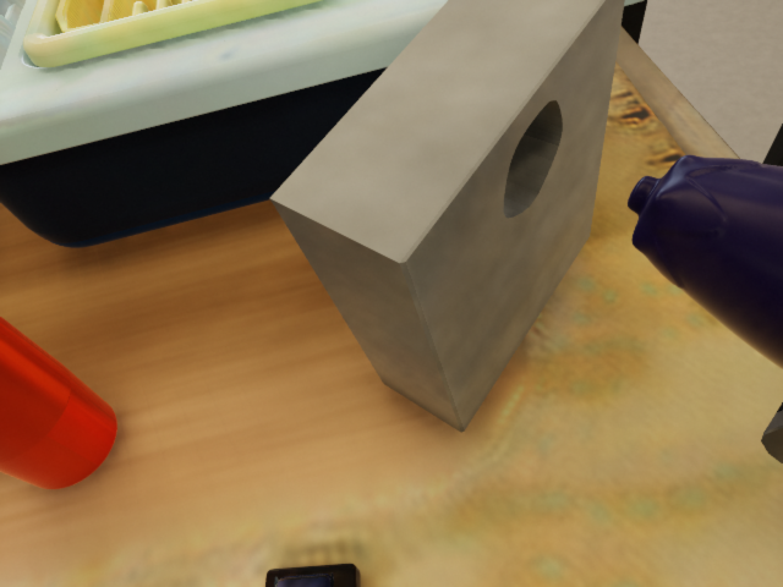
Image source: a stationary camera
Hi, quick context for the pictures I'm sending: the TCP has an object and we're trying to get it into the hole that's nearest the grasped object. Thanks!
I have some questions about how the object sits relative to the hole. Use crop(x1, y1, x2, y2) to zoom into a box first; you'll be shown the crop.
crop(363, 0, 783, 420)
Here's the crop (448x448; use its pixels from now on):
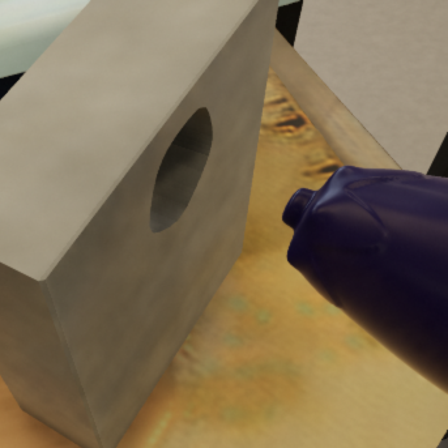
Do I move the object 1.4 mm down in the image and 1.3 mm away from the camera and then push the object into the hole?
No. Swing the object's rear end 5° up in the image and 4° towards the camera, pivoting on its leading end. Then make that move, and push it straight in.
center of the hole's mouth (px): (182, 173)
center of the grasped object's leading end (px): (287, 202)
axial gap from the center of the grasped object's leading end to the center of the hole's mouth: 21.5 mm
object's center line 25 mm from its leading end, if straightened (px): (434, 254)
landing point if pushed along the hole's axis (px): (182, 166)
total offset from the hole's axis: 1.9 mm
